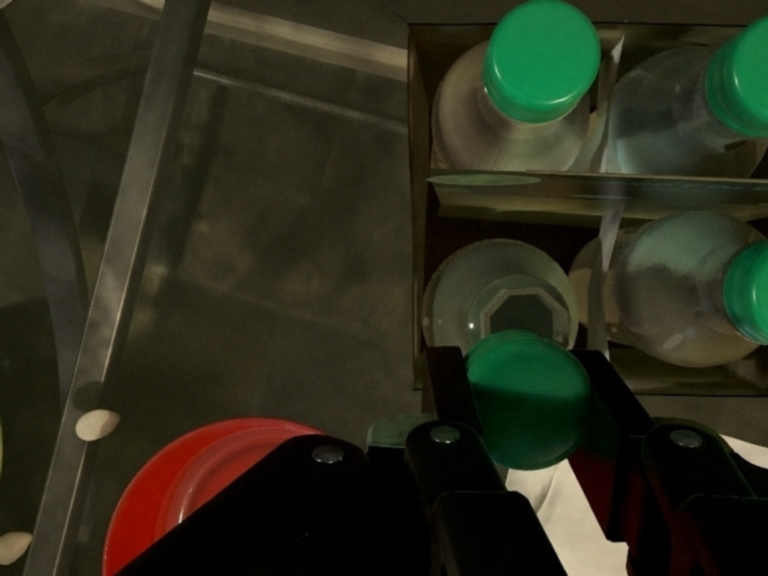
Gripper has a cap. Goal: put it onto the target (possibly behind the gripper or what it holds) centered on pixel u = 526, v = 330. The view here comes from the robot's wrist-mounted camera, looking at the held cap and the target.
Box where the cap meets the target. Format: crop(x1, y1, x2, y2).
crop(310, 230, 610, 530)
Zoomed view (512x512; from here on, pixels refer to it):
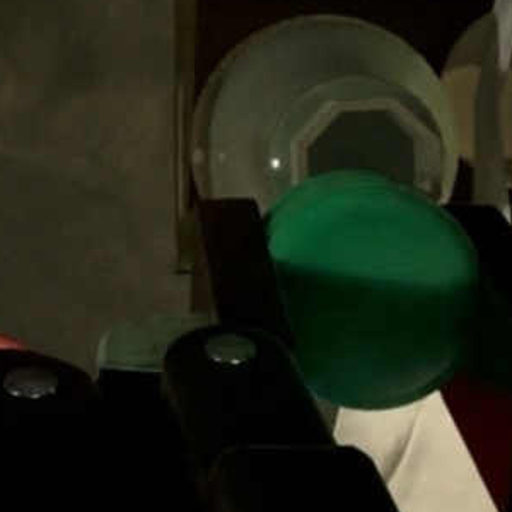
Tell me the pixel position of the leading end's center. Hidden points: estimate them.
(348, 273)
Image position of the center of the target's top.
(368, 170)
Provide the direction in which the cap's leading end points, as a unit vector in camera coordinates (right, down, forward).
[-0.01, -0.06, 1.00]
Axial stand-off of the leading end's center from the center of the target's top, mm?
Can't tell exactly when looking along the axis: probably 0 to 20 mm. A side view would help.
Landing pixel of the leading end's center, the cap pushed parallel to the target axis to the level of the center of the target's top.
(333, 255)
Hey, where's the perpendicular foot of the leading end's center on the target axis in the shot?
(387, 179)
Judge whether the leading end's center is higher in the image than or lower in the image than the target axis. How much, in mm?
Lower, 11.4 mm
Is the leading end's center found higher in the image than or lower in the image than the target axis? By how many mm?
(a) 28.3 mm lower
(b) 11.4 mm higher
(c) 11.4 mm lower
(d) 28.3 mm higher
c
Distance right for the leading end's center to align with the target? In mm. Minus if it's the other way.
+4.6
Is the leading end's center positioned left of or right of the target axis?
Left
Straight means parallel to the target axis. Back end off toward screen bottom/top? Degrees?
Toward screen bottom, 3°
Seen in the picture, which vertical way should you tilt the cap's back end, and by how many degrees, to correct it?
Up, 3°
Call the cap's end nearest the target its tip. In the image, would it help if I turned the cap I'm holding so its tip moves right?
Yes
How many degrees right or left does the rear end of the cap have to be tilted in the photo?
4° left.
